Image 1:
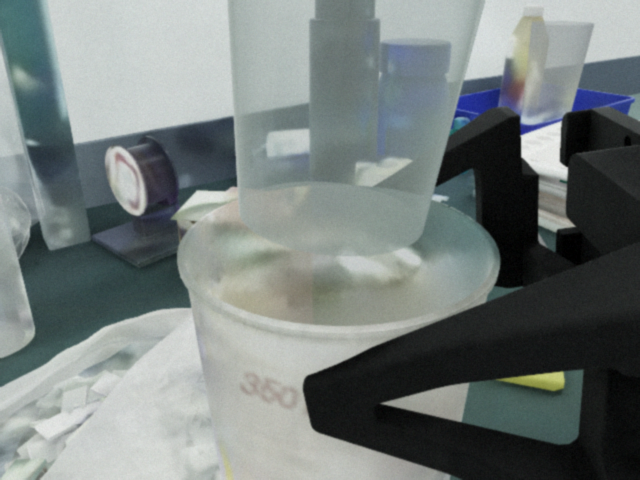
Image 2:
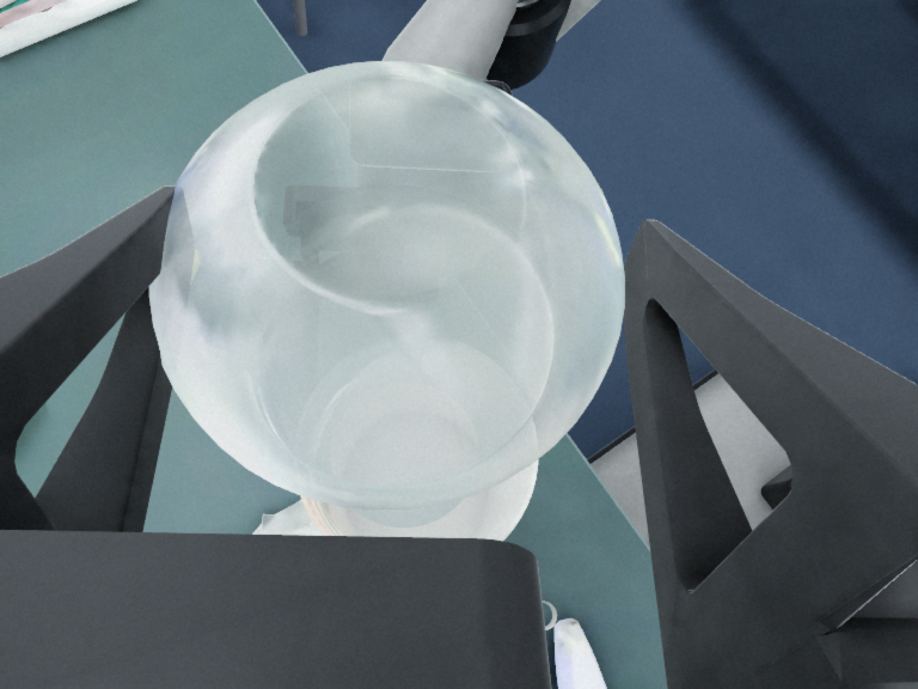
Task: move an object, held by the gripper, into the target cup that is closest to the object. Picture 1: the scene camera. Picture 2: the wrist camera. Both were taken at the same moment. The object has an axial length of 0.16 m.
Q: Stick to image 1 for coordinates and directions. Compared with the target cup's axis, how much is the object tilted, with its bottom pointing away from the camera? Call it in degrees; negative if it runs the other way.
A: -1

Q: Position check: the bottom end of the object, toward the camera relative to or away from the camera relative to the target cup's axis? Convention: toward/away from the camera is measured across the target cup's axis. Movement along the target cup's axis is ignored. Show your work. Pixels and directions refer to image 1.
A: Bottom at x=331, y=213, target cup at x=337, y=238
Gap along the axis ≈ 5.8 mm
Pushed straight in, it lands at x=331, y=231
Its miss has a component of 6.7 px away from the camera
Scale that way ≈ 1.55 px/mm
Offset = 6.7 / 1.55 = 4.3 mm
So: away

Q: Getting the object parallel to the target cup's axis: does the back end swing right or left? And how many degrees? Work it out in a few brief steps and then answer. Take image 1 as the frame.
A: Bottom at x=331, y=213
50 mm back along its center line: x=351, y=23
If it were straight, that would be at x=332, y=22
The difference has a component of 19.3 px right
At about 4.16 px/mm, that's 19.3 / 4.16 = 4.6 mm
Its back end leans asin(4.6 / 50) = 5° that way, so its bottom points left
So: left, 5 degrees
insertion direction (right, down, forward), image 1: [0.01, 0.89, 0.45]
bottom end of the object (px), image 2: x=405, y=451
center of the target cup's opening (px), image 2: x=417, y=449
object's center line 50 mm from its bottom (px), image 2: x=402, y=409
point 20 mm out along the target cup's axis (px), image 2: x=418, y=440
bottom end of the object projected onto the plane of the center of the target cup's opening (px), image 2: x=405, y=454
